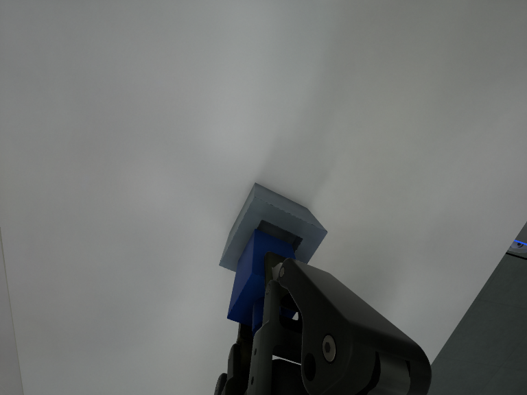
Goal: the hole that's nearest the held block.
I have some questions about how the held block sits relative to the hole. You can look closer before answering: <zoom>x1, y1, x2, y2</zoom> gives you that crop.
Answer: <zoom>190, 190, 320, 320</zoom>
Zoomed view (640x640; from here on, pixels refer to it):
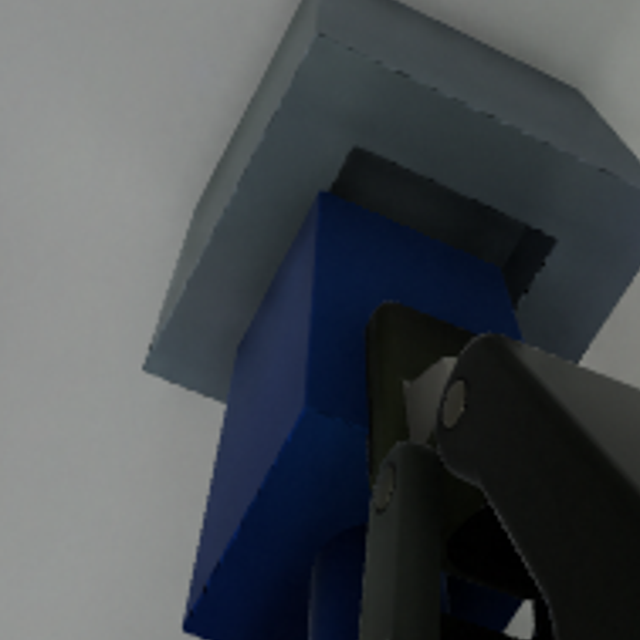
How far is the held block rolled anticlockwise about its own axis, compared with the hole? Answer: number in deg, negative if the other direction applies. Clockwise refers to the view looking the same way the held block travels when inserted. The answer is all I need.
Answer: 1
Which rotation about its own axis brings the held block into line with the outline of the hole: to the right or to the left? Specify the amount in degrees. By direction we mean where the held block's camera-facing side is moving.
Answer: 1 degree right
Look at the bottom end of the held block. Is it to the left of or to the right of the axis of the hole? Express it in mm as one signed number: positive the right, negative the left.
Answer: -8.7
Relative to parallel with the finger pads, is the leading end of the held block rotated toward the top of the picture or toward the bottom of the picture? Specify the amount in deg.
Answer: Hard to tell from this view: somewhere between 35 degrees up and 19 degrees down. I'd look again from closer, or from another side.
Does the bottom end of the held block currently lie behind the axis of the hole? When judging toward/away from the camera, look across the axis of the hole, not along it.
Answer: Yes
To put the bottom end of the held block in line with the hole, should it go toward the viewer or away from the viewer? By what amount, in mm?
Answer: 4.0 mm toward
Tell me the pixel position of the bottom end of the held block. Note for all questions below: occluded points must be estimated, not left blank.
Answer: [367, 308]
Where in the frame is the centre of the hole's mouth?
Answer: [403, 286]
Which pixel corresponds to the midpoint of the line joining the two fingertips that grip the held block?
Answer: [369, 437]
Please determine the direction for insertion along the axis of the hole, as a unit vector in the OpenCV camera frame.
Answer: [-0.04, -0.26, 0.96]
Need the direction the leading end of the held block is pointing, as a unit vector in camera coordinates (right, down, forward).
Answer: [-0.02, -0.27, 0.96]
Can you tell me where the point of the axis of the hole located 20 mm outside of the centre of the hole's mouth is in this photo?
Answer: [412, 340]
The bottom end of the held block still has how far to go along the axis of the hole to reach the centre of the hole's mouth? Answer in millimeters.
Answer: 0.7 mm
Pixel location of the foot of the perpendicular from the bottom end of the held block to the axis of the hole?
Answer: [404, 288]
